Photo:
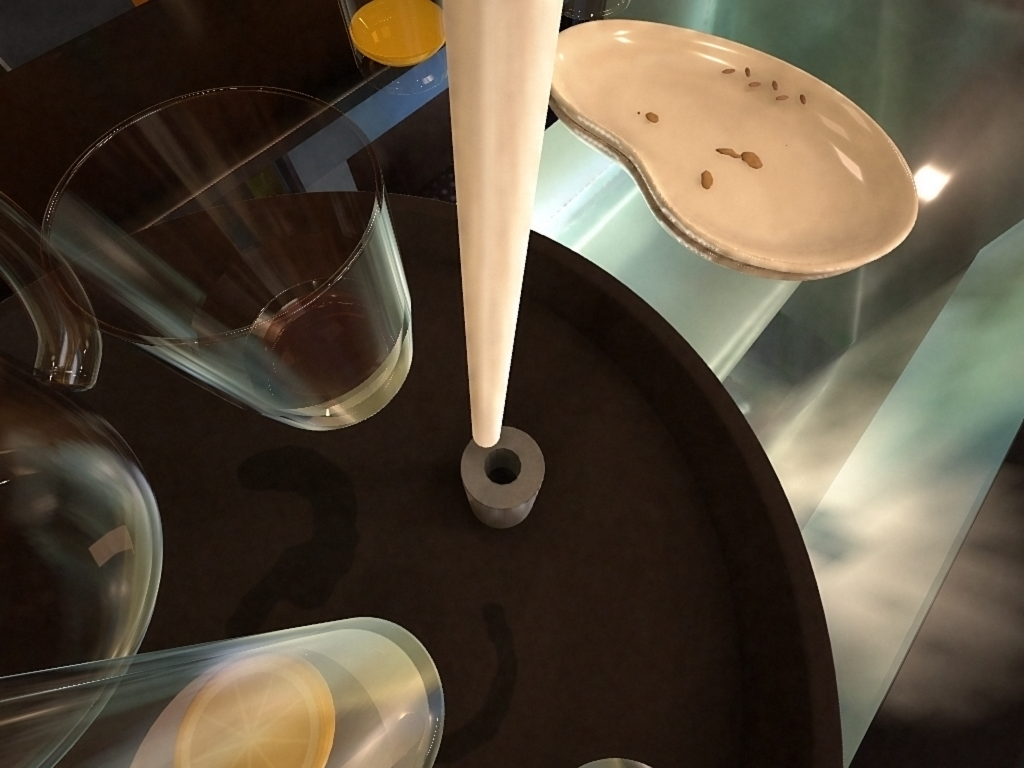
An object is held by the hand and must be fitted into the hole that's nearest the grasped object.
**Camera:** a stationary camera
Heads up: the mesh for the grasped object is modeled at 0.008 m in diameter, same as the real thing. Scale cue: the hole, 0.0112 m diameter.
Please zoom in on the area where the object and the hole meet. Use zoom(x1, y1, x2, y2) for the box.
zoom(440, 370, 570, 500)
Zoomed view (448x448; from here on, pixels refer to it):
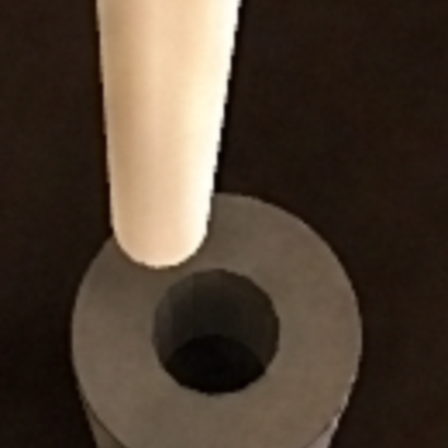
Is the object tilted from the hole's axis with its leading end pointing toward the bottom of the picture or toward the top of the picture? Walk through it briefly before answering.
Leading end at (160, 221)
30 mm back along its center line: (164, 111)
If it were straight, that would be at (150, 91)
The difference has a component of 19.2 px toward the bottom of the picture
At about 13.78 px/mm, that's 19.2 / 13.78 = 1.4 mm
Its upper end leans asin(1.4 / 30) = 3° that way, so its leading end points toward the top of the picture
Answer: Up
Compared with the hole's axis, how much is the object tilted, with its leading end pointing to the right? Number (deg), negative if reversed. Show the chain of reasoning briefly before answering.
Leading end at (160, 221)
30 mm back along its center line: (164, 111)
If it were straight, that would be at (150, 91)
The difference has a component of 14.5 px to the right
At about 14.77 px/mm, that's 14.5 / 14.77 = 1.0 mm
Its upper end leans asin(1.0 / 30) = 2° that way, so its leading end points to the left
Answer: -2
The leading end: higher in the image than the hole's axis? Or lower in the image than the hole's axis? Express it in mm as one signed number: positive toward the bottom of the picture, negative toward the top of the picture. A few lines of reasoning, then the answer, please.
Leading end at (160, 221), hole at (215, 331)
Gap along the axis ≈ 6.9 mm
Pushed straight in, it lands at (161, 243)
Its miss has a component of 87.0 px toward the top of the picture
Scale that way ≈ 11.19 px/mm
Offset = 87.0 / 11.19 = 7.8 mm
Answer: -7.8
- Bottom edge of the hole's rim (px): (215, 396)
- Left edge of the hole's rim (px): (150, 330)
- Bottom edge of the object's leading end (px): (159, 267)
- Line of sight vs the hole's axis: 13 degrees
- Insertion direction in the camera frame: [-0.03, 0.39, 0.92]
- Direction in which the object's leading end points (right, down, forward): [-0.06, 0.34, 0.94]
